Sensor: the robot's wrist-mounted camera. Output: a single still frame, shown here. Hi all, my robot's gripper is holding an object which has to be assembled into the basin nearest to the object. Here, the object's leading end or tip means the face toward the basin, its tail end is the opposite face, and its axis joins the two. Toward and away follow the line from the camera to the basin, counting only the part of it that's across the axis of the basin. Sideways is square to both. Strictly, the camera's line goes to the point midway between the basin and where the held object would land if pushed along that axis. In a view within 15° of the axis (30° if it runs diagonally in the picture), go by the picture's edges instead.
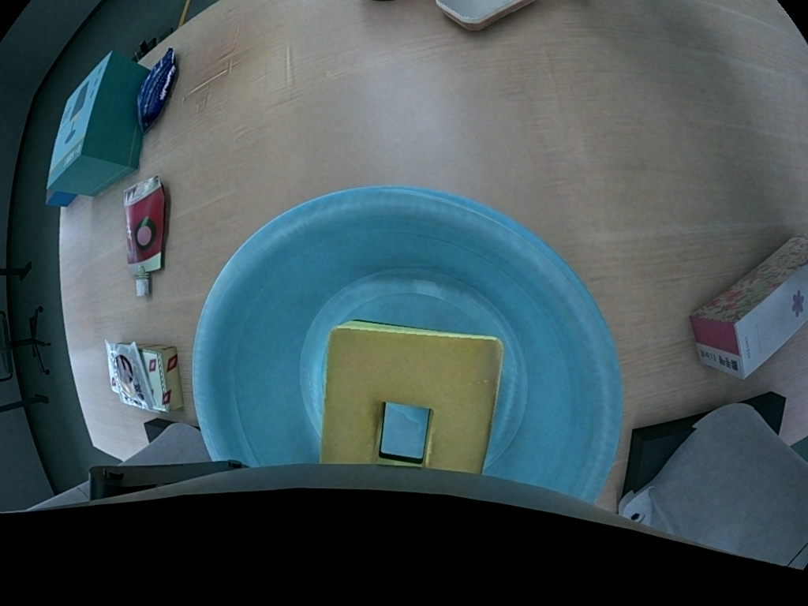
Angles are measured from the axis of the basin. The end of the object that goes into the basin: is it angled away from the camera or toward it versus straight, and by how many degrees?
Away from the camera, 8°
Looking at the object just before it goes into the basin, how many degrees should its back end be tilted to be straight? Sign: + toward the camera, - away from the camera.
-8°
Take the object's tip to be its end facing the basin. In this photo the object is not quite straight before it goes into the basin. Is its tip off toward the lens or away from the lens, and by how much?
Away from the lens, 8°
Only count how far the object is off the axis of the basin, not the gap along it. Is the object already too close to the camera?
Yes
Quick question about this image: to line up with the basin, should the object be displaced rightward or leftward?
It should be displaced leftward.
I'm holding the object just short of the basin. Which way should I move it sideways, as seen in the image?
Left.
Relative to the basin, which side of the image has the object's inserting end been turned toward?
Left
